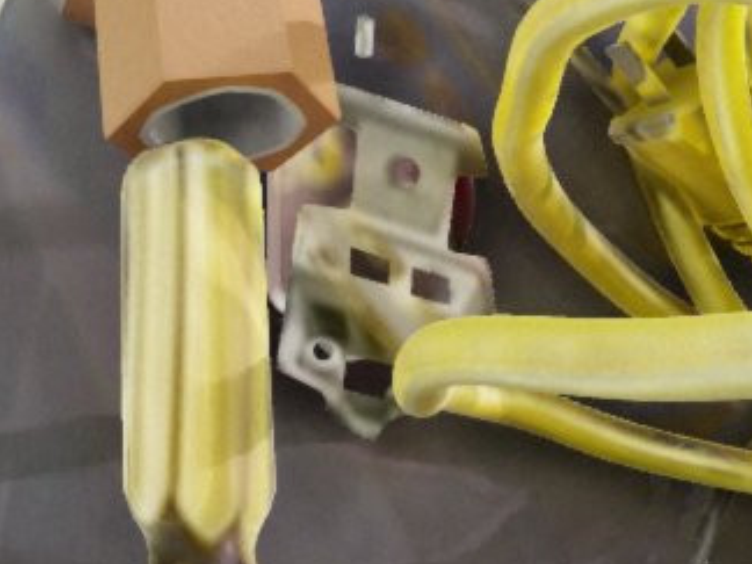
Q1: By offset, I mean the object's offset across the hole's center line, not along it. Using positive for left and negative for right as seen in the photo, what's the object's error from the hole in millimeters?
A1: +5 mm

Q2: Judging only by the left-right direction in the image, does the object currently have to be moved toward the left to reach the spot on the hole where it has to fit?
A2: No

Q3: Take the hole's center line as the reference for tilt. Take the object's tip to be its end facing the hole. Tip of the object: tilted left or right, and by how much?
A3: Right by 4°
